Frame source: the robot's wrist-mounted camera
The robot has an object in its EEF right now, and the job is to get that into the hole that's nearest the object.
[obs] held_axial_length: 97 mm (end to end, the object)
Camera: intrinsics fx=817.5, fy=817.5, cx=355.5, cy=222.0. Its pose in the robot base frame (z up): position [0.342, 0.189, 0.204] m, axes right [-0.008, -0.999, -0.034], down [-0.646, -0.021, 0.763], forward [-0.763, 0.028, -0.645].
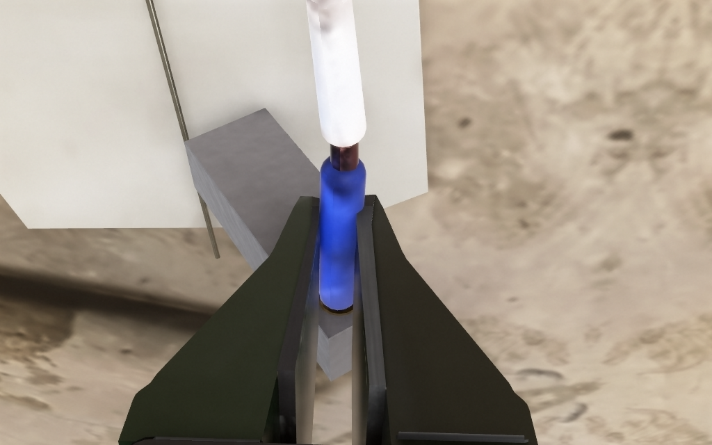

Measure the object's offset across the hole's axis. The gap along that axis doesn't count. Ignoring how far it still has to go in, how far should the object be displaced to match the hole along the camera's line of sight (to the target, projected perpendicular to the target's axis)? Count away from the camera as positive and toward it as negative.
+4.5 mm
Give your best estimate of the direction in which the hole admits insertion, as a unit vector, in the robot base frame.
[-1.00, 0.00, 0.00]
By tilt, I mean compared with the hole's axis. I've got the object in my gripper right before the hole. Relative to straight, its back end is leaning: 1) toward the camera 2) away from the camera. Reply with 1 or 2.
1
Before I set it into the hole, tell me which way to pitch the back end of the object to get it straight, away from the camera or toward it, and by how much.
Away from the camera by 2°
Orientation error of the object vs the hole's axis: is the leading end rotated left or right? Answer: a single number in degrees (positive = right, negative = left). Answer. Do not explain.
0
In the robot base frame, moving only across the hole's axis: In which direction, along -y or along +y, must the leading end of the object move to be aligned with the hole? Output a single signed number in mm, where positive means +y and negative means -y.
-0.2
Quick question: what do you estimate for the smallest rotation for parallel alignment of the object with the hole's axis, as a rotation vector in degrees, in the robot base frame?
[0, 2, 1]
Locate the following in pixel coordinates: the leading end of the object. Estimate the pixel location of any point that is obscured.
(338, 298)
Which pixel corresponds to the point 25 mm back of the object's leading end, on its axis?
(336, 240)
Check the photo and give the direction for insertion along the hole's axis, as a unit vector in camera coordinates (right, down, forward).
[0.01, 0.65, 0.76]
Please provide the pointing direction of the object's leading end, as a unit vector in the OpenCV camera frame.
[0.00, 0.62, 0.79]
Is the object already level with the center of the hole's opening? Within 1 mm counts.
No
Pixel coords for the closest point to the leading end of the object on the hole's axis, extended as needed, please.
(340, 284)
